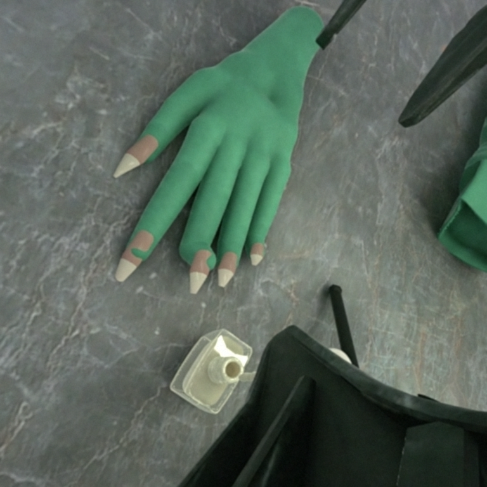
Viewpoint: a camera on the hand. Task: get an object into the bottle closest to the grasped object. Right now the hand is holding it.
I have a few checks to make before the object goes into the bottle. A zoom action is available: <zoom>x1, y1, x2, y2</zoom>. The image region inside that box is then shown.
<zoom>190, 330, 290, 430</zoom>
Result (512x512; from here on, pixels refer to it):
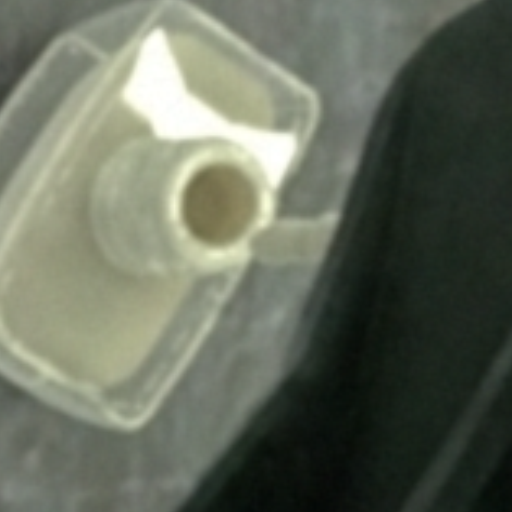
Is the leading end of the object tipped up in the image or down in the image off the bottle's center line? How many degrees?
1° down
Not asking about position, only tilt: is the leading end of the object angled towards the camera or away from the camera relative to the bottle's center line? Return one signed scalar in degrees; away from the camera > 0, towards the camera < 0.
-4
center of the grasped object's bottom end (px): (258, 242)
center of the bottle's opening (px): (219, 203)
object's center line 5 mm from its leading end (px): (289, 241)
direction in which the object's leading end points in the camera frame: [-0.51, 0.29, 0.81]
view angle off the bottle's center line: 25°
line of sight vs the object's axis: 30°
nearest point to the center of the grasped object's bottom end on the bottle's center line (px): (256, 203)
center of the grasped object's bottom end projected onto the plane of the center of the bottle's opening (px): (221, 241)
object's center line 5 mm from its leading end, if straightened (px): (286, 242)
